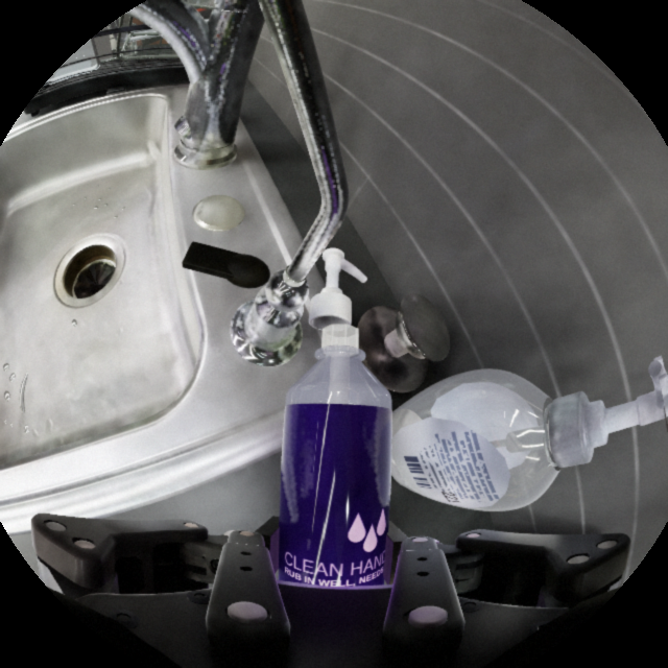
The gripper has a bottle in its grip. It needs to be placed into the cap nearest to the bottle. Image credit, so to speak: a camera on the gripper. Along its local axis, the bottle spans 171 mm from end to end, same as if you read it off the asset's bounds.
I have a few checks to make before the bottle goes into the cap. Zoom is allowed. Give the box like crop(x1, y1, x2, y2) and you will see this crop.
crop(240, 230, 510, 500)
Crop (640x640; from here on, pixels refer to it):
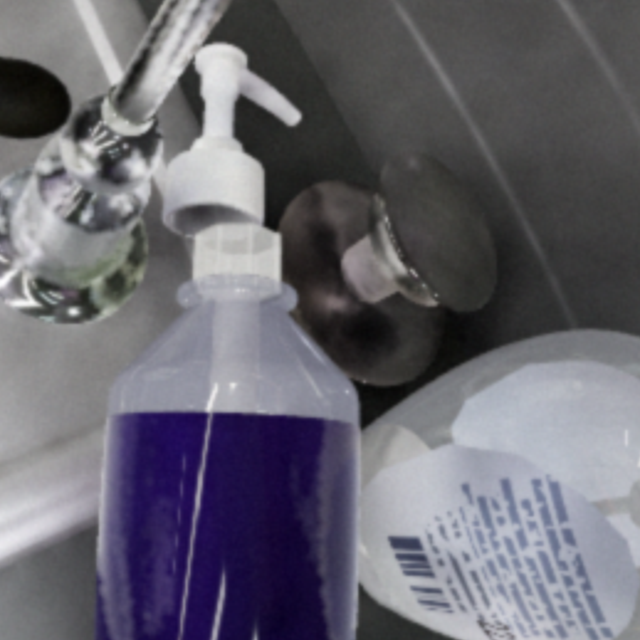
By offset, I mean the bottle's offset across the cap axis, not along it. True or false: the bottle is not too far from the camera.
True
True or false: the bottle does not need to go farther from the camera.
False
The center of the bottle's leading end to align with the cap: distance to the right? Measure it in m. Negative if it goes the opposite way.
-0.0061
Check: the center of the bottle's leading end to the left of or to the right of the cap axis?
right
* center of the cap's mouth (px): (212, 223)
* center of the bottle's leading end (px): (239, 241)
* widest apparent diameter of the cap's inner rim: 83 px
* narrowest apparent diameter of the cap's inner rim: 34 px
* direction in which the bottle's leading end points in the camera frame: [0.04, -0.92, 0.39]
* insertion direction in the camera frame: [0.05, -0.93, 0.37]
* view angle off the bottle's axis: 67°
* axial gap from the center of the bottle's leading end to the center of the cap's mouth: 0.0115 m
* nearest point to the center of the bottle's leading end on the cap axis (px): (209, 268)
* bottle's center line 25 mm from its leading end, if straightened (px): (233, 360)
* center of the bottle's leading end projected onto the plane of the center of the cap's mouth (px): (241, 191)
